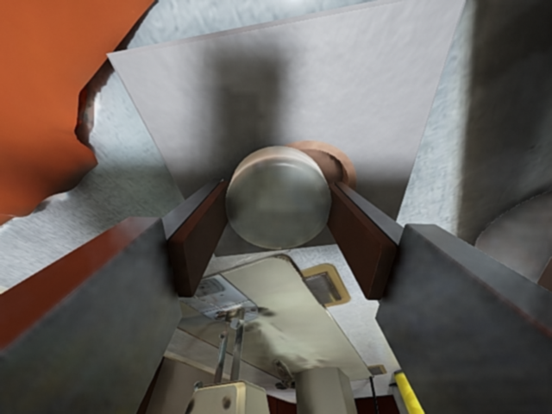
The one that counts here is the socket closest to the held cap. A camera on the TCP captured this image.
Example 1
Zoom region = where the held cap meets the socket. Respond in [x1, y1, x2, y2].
[170, 30, 430, 290]
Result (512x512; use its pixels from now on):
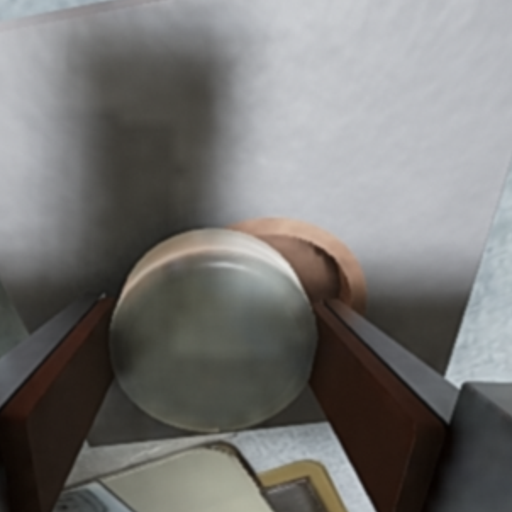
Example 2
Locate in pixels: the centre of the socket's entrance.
(262, 319)
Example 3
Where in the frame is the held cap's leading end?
(212, 318)
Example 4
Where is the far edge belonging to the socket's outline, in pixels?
(267, 382)
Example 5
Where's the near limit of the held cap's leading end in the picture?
(196, 228)
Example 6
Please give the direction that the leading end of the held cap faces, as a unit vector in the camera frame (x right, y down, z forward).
[-0.02, -0.55, 0.83]
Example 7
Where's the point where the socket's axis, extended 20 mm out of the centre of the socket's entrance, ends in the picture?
(274, 374)
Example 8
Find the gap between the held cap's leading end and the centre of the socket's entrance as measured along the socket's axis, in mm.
4
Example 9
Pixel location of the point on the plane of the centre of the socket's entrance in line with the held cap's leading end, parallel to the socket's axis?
(211, 308)
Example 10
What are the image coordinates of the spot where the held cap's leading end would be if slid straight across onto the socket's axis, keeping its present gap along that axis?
(264, 329)
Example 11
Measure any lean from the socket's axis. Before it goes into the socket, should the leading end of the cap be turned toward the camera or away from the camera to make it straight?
toward
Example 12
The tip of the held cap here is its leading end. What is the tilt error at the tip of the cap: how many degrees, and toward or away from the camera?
5° away from the camera
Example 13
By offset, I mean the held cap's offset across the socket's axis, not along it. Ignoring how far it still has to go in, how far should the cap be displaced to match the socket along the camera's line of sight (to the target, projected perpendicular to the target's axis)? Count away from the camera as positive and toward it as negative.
+5 mm
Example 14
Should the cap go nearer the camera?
No
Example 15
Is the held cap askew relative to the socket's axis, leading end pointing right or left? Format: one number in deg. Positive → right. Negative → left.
-1
